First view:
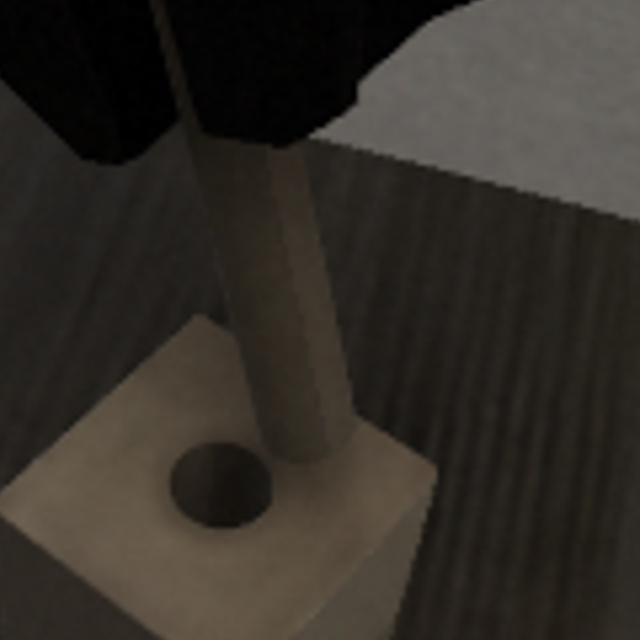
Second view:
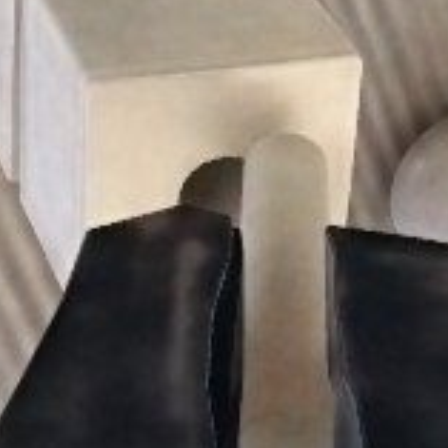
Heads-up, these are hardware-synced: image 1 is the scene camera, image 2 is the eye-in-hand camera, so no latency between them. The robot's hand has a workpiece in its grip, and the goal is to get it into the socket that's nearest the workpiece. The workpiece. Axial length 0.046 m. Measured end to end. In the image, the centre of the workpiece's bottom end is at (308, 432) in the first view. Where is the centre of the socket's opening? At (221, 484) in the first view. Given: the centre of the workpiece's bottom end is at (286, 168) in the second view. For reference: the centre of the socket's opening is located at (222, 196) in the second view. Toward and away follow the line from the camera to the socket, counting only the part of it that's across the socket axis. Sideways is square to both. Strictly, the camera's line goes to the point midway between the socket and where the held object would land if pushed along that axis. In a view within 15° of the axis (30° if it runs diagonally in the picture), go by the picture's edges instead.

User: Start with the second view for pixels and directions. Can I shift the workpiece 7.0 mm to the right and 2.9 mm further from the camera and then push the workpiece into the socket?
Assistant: Not yet. That move goes the wrong way. Tilt the workpiece's back end 16.6 degrees to the right and 11.1 degrees further from the camera, pivoting on its leading end. Move the workpiece 7.0 mm to the left and 2.9 mm further from the camera. Then guide it straight in.
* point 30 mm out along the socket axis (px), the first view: (245, 256)
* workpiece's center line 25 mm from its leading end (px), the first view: (255, 195)
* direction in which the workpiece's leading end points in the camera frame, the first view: [0.22, 0.81, 0.54]
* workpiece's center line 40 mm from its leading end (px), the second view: (285, 410)
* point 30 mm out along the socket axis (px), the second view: (324, 366)
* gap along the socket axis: 5.6 mm
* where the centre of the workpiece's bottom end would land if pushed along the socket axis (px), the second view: (268, 140)
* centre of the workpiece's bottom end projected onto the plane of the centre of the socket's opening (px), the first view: (302, 469)
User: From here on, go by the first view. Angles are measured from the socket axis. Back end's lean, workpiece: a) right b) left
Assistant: b
